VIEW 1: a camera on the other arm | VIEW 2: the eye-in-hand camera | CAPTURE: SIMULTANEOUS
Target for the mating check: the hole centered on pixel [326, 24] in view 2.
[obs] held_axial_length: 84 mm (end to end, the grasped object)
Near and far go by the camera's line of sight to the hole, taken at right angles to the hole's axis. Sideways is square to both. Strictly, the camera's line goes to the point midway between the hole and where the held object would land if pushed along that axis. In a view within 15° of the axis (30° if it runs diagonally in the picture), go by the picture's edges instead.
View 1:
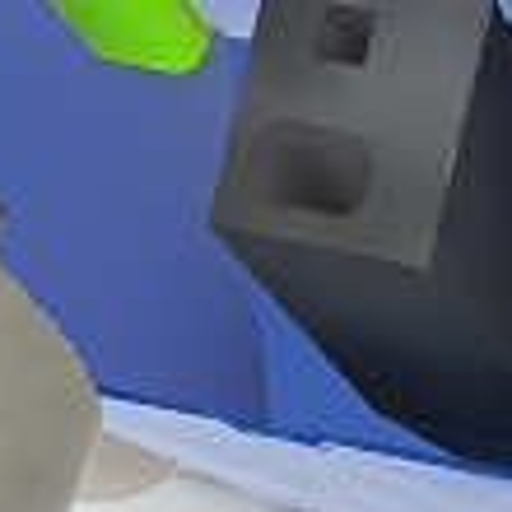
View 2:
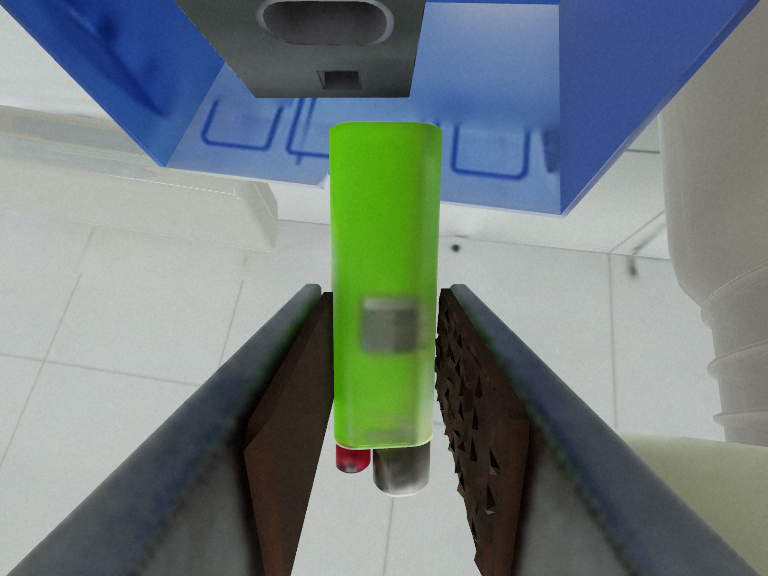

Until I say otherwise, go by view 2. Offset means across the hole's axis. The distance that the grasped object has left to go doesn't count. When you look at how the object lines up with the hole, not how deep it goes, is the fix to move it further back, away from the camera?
Yes

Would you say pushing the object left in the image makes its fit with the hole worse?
No

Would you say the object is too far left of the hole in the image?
No

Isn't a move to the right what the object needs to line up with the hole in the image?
No
